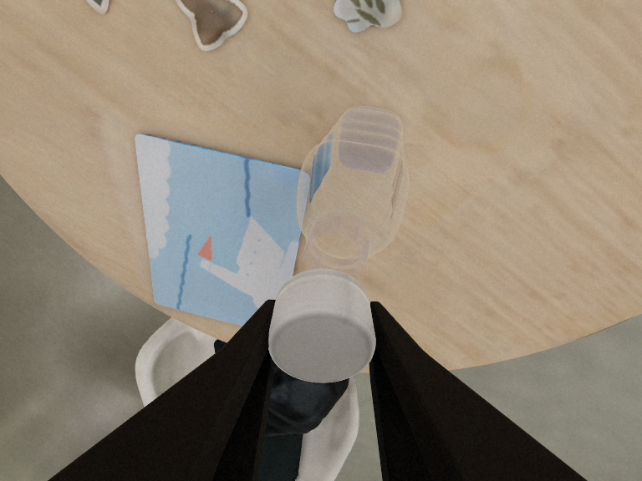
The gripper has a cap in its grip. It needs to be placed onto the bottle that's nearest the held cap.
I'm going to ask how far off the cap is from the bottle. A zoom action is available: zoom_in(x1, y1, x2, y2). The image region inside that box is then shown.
zoom_in(220, 180, 430, 390)
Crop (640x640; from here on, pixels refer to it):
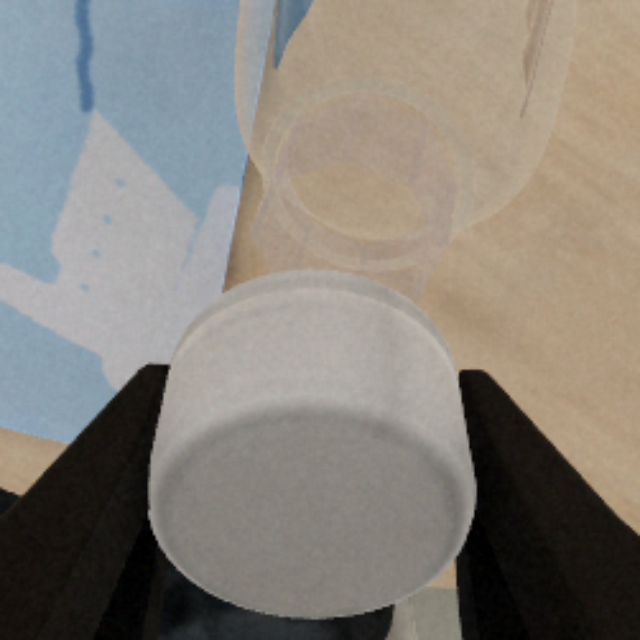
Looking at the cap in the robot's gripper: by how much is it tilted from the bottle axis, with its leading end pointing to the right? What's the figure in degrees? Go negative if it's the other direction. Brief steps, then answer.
Leading end at (312, 372)
20 mm back along its center line: (309, 510)
If it were straight, that would be at (274, 507)
The difference has a component of 34.4 px to the right
At about 10.24 px/mm, that's 34.4 / 10.24 = 3.4 mm
Its back end leans asin(3.4 / 20) = 10° that way, so its leading end points to the left
Answer: -10
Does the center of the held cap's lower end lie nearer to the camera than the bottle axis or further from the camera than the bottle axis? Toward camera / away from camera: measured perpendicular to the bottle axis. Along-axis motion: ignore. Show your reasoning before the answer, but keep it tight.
Leading end at (312, 372), bottle at (346, 238)
Gap along the axis ≈ 24.9 mm
Pushed straight on, it lands at (346, 251)
Its miss has a component of 12.1 px further from the camera
Scale that way ≈ 6.03 px/mm
Offset = 12.1 / 6.03 = 2.0 mm
Answer: Further
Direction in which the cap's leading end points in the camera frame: [0.02, -0.51, 0.86]
